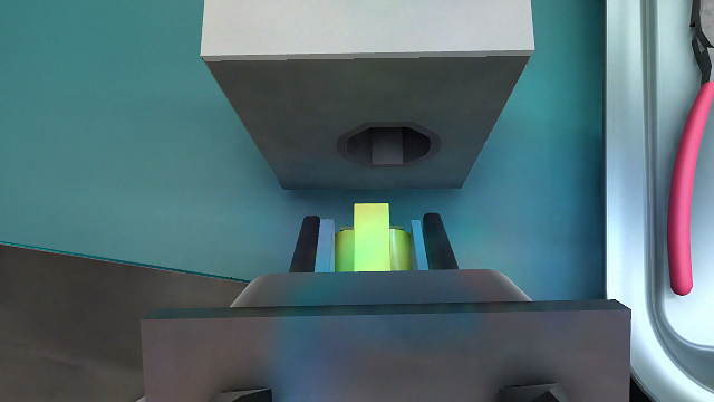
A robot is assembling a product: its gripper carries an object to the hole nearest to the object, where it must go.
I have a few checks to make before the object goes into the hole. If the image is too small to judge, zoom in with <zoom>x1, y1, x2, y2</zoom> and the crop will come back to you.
<zoom>210, 80, 510, 380</zoom>
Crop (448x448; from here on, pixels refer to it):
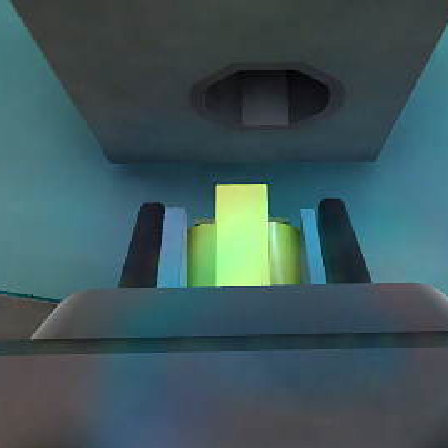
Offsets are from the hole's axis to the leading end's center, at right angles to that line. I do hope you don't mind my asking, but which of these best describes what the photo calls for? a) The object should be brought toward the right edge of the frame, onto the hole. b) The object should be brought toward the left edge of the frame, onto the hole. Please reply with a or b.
a
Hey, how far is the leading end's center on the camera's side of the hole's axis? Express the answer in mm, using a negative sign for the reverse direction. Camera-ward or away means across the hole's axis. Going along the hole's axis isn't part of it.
6.3
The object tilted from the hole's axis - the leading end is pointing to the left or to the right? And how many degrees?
1° left
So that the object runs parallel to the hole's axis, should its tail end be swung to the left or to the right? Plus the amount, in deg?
1° left
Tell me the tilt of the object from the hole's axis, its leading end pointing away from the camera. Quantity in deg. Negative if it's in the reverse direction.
10
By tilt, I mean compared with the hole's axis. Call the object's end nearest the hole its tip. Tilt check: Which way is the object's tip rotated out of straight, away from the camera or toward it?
The tip is rotated 10° away from the camera.
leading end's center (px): (242, 214)
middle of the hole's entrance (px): (266, 100)
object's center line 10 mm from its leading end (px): (243, 272)
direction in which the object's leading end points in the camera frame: [0.00, -0.91, 0.42]
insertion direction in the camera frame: [0.00, -0.97, 0.25]
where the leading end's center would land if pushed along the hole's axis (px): (241, 88)
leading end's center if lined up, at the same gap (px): (268, 222)
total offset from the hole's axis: 7.6 mm
